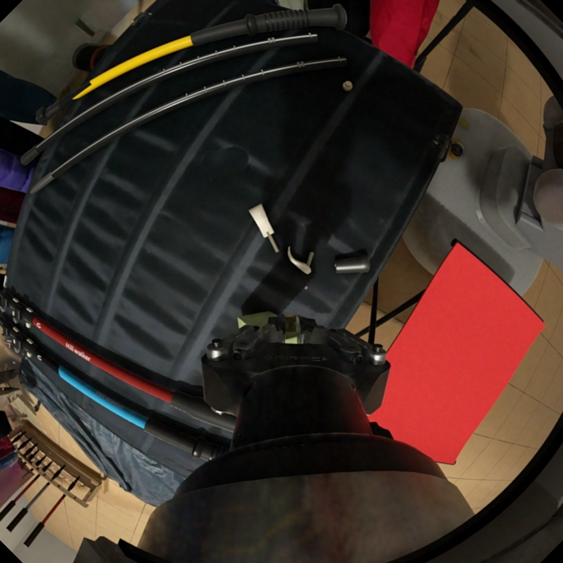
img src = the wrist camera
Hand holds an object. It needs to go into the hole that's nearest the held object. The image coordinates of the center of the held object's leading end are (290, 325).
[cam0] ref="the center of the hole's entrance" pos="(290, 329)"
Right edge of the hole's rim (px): (298, 328)
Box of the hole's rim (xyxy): [282, 327, 298, 332]
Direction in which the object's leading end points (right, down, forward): [0.08, 0.99, 0.15]
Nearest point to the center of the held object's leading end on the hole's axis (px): (290, 327)
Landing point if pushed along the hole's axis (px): (290, 328)
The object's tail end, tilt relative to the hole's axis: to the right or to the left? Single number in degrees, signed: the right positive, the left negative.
0
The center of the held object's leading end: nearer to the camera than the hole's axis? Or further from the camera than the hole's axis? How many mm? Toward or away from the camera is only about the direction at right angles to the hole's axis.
Unclear from this view: somewhere between 0 mm and 12 mm further. I'd look again from closer, or from another side.
